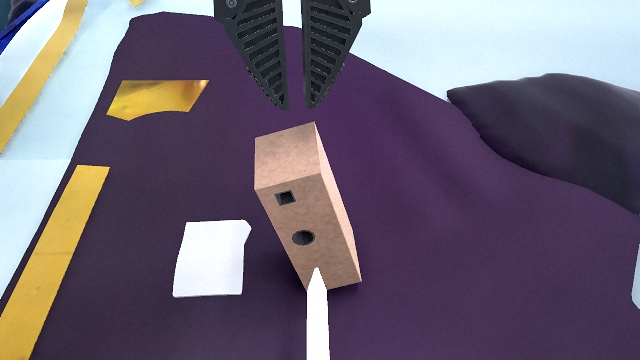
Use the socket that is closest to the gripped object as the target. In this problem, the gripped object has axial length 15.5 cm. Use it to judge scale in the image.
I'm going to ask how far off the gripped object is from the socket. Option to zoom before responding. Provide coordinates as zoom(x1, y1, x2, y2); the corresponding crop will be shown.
zoom(240, 160, 390, 310)
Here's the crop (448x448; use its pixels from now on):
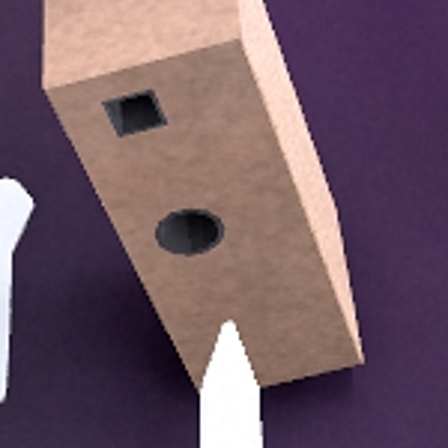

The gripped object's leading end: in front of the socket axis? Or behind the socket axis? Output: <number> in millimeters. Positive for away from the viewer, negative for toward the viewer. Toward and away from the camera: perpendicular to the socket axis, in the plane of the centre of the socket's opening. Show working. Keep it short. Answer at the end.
Leading end at (228, 324), socket at (189, 232)
Gap along the axis ≈ 25.0 mm
Pushed straight in, it lands at (216, 205)
Its miss has a component of 24.7 px toward the viewer
Scale that way ≈ 4.0 px/mm
Offset = 24.7 / 4.0 = 6.2 mm
Answer: -6.2

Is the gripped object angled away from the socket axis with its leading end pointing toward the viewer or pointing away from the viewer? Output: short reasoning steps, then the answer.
If it were straight, the gripped object would be seen about 52° from end-on
It's seen about 40° from end-on
Its tail end leans 52 - 40 = 12° toward the viewer, so its leading end points away from the viewer
Answer: away

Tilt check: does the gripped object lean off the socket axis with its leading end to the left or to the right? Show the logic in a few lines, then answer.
Leading end at (228, 324)
20 mm back along its center line: (230, 414)
If it were straight, that would be at (239, 433)
The difference has a component of 7.9 px to the left
At about 6.92 px/mm, that's 7.9 / 6.92 = 1.1 mm
Its tail end leans asin(1.1 / 20) = 3° that way, so its leading end points to the right
Answer: right

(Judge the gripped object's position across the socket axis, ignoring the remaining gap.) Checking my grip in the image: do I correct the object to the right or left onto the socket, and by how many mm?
Left, 4.8 mm

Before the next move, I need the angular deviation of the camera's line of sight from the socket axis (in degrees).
48°

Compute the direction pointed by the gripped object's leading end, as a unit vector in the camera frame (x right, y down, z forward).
[-0.02, -0.50, 0.87]

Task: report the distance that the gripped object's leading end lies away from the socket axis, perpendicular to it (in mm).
7.8 mm
